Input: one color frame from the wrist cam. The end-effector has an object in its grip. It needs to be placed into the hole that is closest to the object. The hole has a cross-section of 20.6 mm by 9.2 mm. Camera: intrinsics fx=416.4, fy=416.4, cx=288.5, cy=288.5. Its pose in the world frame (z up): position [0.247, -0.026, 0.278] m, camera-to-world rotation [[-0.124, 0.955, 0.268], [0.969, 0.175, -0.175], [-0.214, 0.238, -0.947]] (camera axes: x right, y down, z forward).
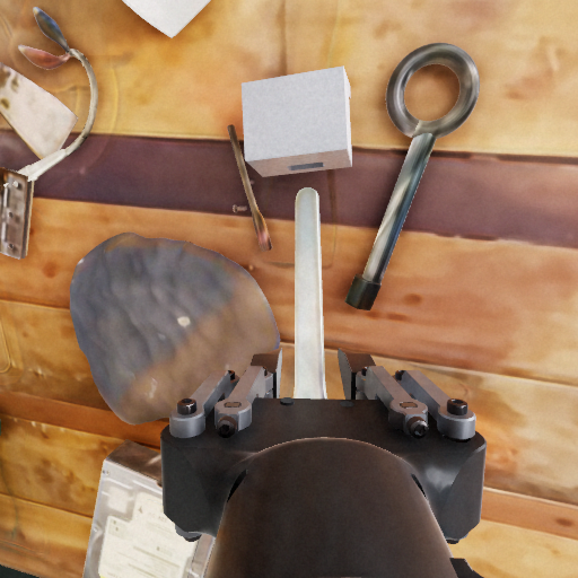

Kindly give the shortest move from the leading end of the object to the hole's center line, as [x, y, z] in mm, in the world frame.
[-0.1, -0.1, 0.3]

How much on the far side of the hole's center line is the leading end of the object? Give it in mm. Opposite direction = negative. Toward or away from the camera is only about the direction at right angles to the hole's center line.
0.3

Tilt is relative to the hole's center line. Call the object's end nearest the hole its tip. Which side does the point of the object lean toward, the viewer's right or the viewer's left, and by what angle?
The viewer's right, 2°

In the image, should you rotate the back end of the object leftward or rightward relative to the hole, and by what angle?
Rightward, 2°

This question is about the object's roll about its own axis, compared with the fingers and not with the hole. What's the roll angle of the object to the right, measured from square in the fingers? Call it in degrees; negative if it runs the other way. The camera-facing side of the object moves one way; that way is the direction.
-26

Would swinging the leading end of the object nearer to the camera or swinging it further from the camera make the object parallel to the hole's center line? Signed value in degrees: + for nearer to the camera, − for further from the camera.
0

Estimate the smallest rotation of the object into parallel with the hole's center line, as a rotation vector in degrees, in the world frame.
[-1, 1, 2]
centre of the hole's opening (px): [305, 166]
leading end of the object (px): [306, 188]
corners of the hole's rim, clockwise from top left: [286, 166], [322, 161], [324, 166], [289, 170]
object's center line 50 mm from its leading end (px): [308, 276]
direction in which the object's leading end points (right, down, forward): [-0.02, -1.00, 0.02]
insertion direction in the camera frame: [-0.05, -1.00, 0.02]
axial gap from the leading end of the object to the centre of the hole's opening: 12.2 mm
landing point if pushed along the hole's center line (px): [305, 166]
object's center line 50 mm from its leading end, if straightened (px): [311, 276]
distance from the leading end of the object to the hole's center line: 0.3 mm
